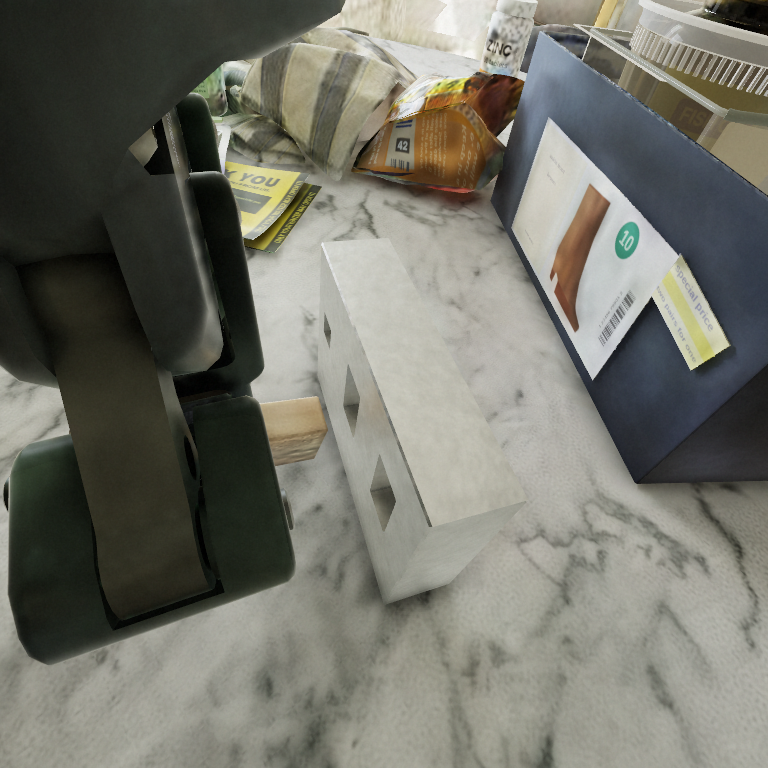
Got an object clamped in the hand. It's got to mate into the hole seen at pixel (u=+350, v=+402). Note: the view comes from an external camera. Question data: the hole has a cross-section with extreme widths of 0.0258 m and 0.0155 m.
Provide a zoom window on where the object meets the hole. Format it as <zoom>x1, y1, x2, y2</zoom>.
<zoom>180, 330, 390, 540</zoom>
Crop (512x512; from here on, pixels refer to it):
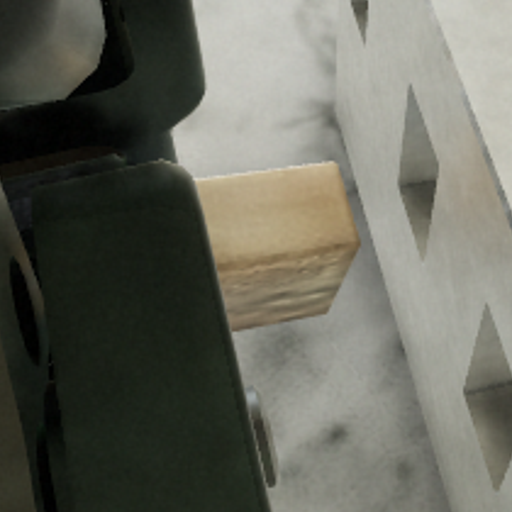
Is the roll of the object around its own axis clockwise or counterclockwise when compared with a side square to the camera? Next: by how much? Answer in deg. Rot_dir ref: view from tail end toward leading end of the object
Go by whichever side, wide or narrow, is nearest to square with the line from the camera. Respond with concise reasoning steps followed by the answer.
Across its leading end, its midline runs from (322, 199) to (345, 282)
Square to the camera, that would run from (326, 193) to (340, 287)
So it's rolled about 25° counterclockwise
Answer: Counterclockwise, 25°
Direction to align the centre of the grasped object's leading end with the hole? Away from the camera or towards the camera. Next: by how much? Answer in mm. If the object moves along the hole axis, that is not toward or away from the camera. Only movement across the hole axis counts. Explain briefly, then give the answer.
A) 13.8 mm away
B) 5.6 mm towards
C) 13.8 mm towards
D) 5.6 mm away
Leading end at (333, 240), hole at (416, 176)
Gap along the axis ≈ 11.6 mm
Pushed straight in, it lands at (406, 226)
Its miss has a component of 18.9 px away from the camera
Scale that way ≈ 1.37 px/mm
Offset = 18.9 / 1.37 = 13.8 mm
Answer: C
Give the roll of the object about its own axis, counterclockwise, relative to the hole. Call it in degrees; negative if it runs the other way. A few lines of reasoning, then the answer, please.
Across its leading end, its midline runs from (322, 199) to (345, 282)
Matched to the hole, that would run from (321, 202) to (347, 279)
So it's rolled about 7° clockwise
Answer: -7
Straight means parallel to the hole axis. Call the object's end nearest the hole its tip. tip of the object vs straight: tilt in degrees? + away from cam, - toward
+9°
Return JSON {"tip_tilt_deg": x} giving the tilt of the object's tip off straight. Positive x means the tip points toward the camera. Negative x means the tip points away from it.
{"tip_tilt_deg": -9}
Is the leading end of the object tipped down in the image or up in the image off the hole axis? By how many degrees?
Down, 2°
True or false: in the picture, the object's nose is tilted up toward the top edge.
False
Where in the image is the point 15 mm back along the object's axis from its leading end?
(236, 255)
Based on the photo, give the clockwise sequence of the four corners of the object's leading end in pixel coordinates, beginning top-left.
(337, 158), (364, 245), (329, 315), (307, 235)
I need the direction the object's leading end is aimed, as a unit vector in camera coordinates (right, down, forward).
[0.89, -0.11, 0.44]
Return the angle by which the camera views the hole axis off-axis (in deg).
78°
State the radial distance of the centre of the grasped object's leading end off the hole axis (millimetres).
15.6 mm
